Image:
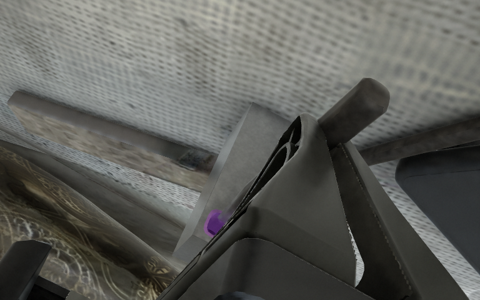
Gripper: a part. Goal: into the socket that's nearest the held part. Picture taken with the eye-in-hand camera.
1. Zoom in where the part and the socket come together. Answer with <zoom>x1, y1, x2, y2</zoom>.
<zoom>170, 180, 270, 280</zoom>
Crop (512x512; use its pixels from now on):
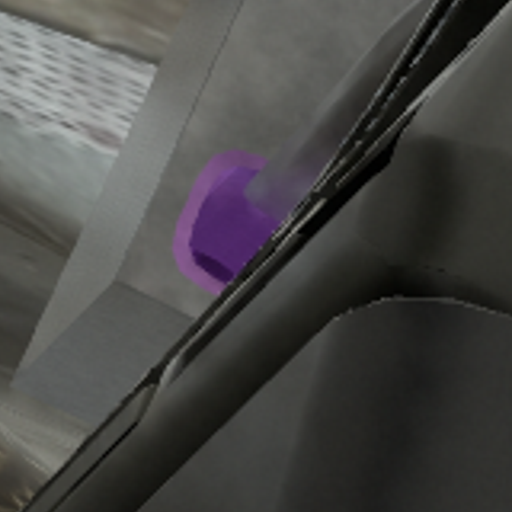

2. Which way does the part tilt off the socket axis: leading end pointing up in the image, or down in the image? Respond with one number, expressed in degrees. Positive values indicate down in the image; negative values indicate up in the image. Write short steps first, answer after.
Leading end at [281, 208]
10 mm back along its center line: [334, 163]
If it were straight, that would be at [318, 176]
The difference has a component of 14.9 px up in the image
At about 12.92 px/mm, that's 14.9 / 12.92 = 1.2 mm
Its back end leans asin(1.2 / 10) = 7° that way, so its leading end points down in the image
Final answer: 7

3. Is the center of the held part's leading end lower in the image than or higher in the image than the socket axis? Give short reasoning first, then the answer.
Leading end at [281, 208], socket at [256, 233]
Gap along the axis ≈ 2.6 mm
Pushed straight in, it lands at [272, 216]
Its miss has a component of 17.8 px up in the image
Scale that way ≈ 12.36 px/mm
Offset = 17.8 / 12.36 = 1.4 mm
Final answer: Higher
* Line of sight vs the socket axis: 20°
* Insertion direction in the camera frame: [-0.30, 0.37, 0.88]
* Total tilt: 10°
